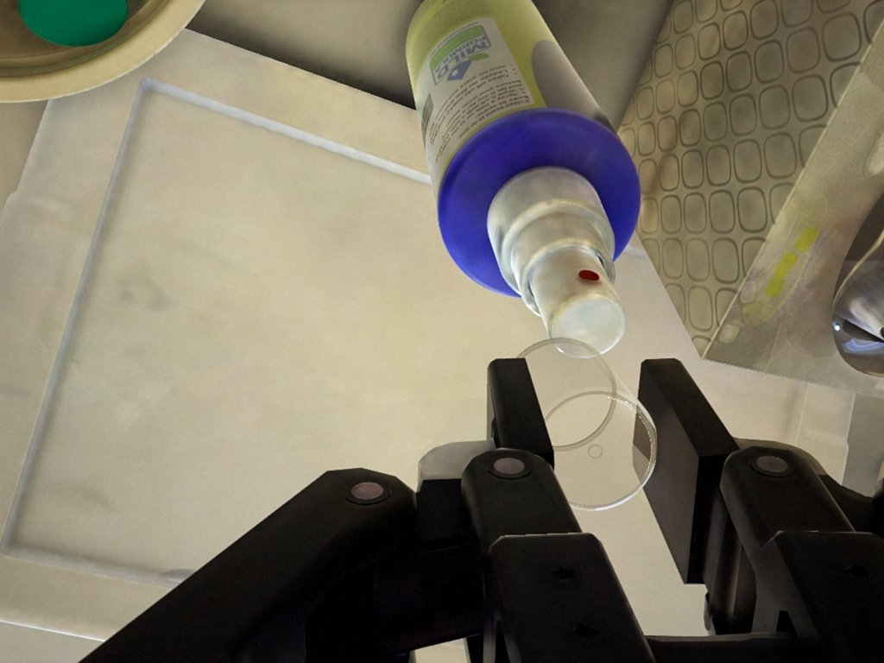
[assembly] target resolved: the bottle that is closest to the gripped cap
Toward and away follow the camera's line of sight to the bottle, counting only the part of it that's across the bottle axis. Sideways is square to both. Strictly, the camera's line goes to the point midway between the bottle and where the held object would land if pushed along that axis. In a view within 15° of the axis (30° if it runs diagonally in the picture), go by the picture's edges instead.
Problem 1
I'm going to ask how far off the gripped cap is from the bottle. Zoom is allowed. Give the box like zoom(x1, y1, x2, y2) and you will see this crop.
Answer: zoom(290, 130, 790, 630)
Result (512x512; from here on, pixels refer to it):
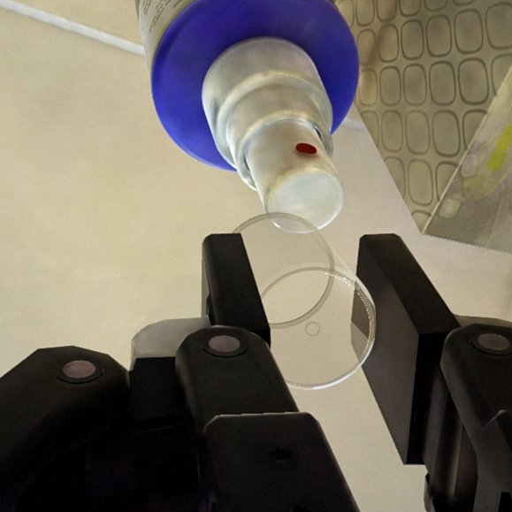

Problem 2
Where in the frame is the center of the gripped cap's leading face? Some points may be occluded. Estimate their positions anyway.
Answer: (275, 270)

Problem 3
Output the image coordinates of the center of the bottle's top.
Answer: (305, 202)

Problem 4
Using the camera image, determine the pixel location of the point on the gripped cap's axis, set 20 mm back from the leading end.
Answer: (293, 299)

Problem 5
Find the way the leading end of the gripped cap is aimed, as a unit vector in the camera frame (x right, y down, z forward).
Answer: [-0.04, -0.19, 0.98]

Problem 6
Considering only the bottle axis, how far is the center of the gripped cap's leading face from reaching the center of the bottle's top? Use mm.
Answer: 9.3 mm

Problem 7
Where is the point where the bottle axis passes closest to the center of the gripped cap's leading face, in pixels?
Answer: (316, 228)

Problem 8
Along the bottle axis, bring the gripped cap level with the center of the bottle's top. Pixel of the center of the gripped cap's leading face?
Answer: (266, 243)

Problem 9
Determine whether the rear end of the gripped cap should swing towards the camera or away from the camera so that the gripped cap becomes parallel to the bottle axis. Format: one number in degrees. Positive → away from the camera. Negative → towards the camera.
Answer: 22.0

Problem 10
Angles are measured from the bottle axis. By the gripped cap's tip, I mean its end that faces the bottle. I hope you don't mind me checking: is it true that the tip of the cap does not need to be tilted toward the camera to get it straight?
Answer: No

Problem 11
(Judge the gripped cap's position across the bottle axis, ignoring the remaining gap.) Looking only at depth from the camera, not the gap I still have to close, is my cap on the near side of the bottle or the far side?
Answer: It's on the far side.

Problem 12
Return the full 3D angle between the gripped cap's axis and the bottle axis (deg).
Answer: 22.5
